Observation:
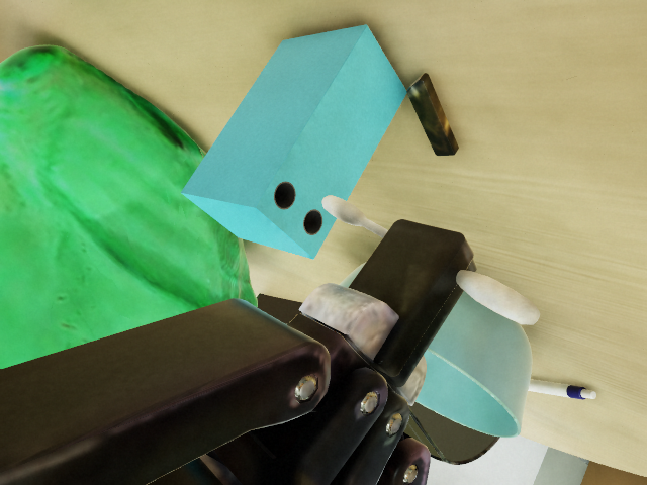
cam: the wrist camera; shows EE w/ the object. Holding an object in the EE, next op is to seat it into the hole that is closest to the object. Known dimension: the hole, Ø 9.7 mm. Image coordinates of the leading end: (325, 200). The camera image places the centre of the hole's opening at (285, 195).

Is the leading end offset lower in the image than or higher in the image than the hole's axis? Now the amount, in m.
Higher, 0.0005 m
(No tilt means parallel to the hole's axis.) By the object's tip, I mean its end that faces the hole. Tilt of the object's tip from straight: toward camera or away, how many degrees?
Away, 9°
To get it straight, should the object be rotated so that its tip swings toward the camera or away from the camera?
Toward the camera
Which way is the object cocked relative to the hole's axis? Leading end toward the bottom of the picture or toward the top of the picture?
Up
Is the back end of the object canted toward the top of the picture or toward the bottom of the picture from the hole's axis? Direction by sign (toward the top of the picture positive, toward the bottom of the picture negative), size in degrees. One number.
-12
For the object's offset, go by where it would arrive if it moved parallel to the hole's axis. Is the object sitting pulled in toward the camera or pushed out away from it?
Pulled in toward the camera, 6.0 mm.
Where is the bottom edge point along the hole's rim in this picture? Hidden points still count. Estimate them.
(283, 208)
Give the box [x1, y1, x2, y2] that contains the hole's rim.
[274, 182, 294, 208]
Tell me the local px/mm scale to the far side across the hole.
2.0
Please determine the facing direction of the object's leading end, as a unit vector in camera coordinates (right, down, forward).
[-0.52, -0.36, 0.77]
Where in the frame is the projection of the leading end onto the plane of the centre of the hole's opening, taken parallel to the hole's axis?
(273, 192)
